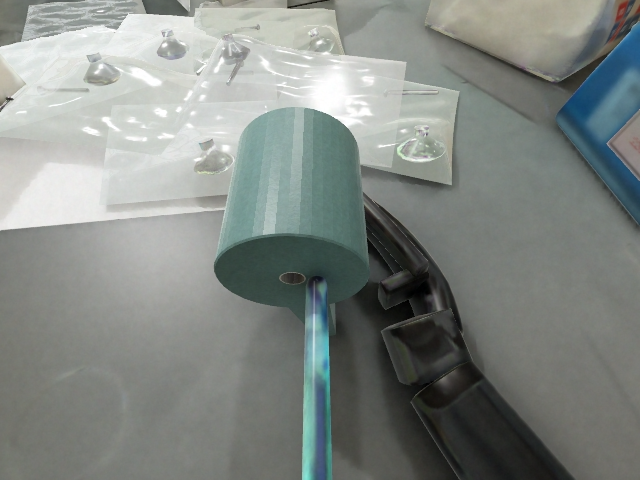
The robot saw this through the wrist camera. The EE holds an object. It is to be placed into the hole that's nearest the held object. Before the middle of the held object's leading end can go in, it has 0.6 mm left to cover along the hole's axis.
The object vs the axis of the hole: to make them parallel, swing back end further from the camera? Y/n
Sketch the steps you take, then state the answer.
If it were straight, the object would be seen about 63° from end-on
It's seen about 58° from end-on
Its back end leans 63 - 58 = 5° nearer to the camera, so its leading end points further from the camera
Answer: Yes

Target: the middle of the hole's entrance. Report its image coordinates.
[292, 278]

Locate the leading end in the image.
[316, 280]

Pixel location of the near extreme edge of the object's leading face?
[317, 274]

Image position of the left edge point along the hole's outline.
[280, 278]

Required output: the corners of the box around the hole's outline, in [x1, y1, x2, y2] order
[280, 272, 304, 283]

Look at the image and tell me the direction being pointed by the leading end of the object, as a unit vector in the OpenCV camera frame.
[-0.01, -0.78, 0.63]

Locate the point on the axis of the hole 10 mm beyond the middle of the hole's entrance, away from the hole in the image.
[291, 306]

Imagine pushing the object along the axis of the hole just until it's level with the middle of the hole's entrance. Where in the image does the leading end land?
[316, 278]

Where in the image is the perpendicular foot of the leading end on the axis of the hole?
[292, 280]

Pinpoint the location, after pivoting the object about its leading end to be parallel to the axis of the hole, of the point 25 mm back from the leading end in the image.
[315, 355]
